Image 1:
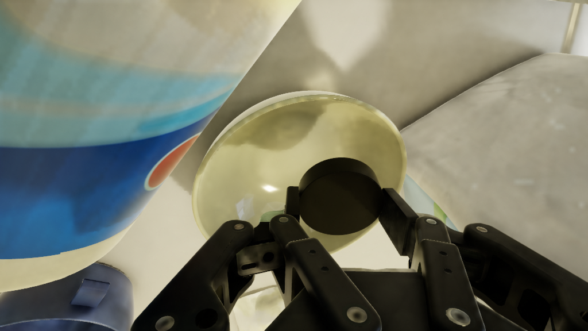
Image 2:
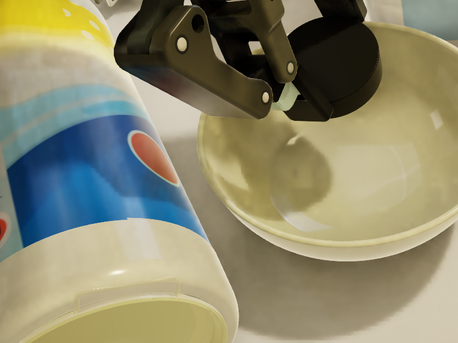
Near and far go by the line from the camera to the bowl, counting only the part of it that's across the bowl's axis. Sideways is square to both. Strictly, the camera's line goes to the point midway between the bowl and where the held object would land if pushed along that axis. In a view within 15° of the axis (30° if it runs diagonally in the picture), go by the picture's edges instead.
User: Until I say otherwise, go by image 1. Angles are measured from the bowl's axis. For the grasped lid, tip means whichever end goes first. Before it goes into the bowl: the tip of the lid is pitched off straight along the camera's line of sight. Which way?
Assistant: Away from the lens

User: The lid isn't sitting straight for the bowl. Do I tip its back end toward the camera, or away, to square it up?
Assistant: Away

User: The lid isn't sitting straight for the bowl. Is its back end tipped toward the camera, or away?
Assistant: Toward

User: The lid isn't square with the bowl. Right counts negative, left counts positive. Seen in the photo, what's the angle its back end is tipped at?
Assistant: 12°

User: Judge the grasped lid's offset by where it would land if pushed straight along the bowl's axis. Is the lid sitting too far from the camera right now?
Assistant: No

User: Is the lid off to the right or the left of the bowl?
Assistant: It's off to the right.
